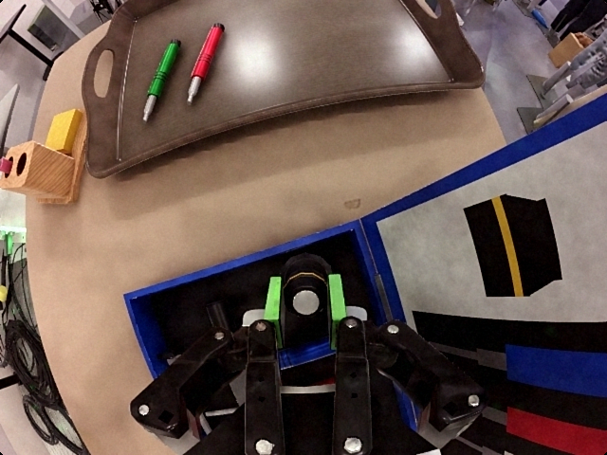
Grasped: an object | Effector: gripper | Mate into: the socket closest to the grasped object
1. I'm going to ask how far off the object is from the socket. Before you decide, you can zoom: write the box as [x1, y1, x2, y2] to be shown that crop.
[240, 240, 350, 350]
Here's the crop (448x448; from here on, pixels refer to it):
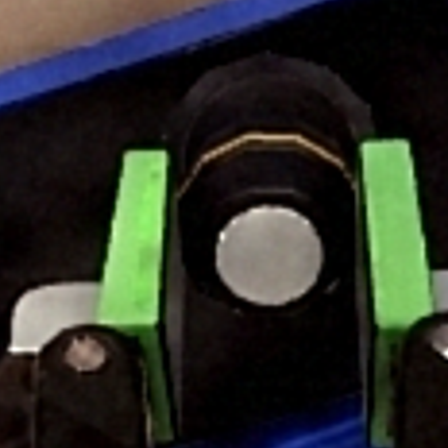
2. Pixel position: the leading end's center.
(269, 198)
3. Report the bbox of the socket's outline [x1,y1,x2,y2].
[179, 74, 361, 254]
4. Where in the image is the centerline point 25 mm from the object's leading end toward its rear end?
(269, 257)
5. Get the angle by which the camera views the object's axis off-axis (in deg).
20°
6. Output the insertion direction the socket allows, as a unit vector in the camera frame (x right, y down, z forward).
[0.03, 0.10, 1.00]
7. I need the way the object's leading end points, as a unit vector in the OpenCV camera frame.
[0.01, -0.11, 0.99]
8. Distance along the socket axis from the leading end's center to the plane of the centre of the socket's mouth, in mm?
Can't tell exactly from nearly end-on: roughly 4 to 23 mm. A side view would help.
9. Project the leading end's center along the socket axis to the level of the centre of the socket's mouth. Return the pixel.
(270, 190)
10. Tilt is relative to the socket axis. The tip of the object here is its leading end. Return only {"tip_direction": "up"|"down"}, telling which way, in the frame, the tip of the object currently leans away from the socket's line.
{"tip_direction": "up"}
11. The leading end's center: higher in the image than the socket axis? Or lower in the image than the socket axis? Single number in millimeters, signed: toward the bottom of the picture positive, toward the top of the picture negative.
4.3
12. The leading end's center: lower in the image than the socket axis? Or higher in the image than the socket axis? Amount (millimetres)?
Lower, 4.3 mm
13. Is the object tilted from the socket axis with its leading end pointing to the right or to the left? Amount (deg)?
Left, 1°
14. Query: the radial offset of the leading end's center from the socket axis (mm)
4.3 mm
